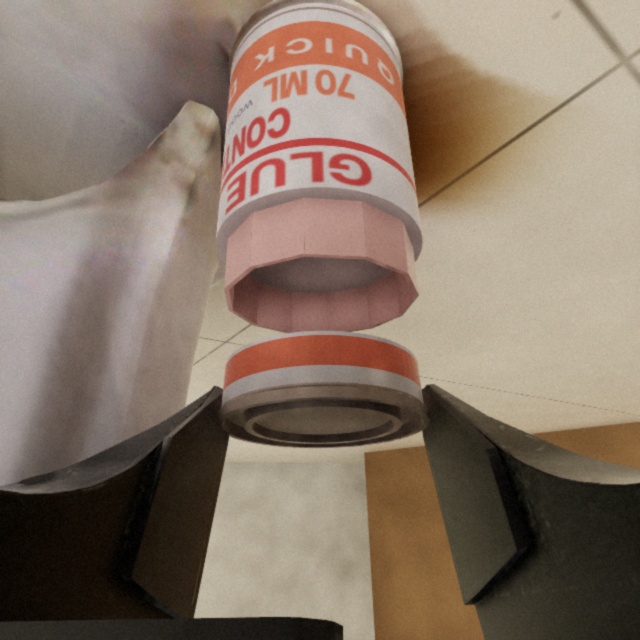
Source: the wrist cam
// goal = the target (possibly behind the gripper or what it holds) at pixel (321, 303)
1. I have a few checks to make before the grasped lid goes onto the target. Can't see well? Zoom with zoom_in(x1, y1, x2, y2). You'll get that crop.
zoom_in(150, 170, 490, 510)
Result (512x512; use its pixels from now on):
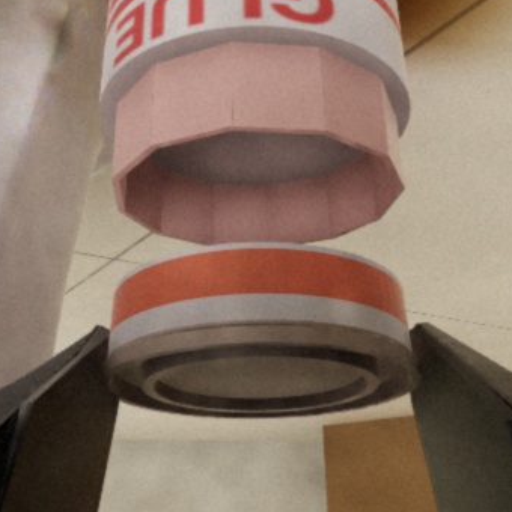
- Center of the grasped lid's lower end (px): (259, 304)
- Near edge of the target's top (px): (256, 125)
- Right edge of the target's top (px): (401, 197)
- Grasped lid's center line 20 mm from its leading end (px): (261, 389)
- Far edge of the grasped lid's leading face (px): (260, 346)
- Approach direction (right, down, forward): [-0.02, -0.93, 0.37]
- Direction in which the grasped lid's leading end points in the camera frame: [-0.02, -0.88, 0.47]
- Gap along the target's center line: 16 mm
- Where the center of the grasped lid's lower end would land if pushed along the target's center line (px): (257, 240)
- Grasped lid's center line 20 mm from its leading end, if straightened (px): (261, 390)

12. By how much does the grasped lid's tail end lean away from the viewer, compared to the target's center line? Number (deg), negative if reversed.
-6

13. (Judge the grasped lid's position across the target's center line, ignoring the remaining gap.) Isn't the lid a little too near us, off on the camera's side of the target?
No
